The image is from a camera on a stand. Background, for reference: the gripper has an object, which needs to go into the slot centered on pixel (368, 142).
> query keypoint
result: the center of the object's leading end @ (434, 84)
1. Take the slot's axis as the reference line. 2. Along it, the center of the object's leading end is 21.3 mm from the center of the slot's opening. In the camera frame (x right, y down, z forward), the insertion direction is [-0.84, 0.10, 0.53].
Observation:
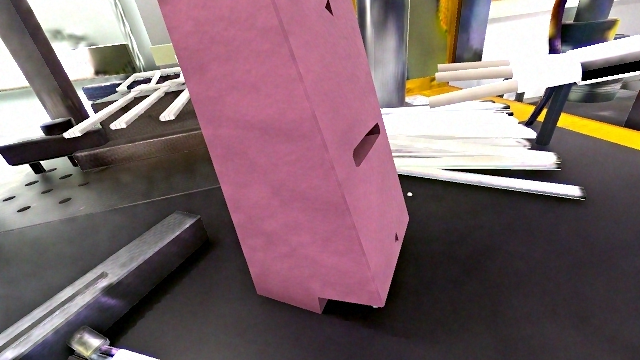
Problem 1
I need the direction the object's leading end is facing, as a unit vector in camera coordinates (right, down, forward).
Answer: [-0.85, 0.07, 0.52]

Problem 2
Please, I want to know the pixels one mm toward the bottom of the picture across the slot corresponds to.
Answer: 3.4

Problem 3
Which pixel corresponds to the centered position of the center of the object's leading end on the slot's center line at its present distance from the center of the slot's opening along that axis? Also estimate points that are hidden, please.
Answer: (447, 127)

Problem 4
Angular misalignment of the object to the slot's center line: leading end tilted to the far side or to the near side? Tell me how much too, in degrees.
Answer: 1 degree to the near side

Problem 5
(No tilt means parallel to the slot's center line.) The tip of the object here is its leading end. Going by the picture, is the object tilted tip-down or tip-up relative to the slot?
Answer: tip-up

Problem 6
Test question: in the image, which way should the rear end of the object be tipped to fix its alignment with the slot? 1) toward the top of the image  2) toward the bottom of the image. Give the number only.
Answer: 1

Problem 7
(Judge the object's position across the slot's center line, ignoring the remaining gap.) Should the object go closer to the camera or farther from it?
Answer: Farther

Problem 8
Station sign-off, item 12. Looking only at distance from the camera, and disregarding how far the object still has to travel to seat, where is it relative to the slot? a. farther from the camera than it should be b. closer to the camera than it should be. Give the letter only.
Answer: b
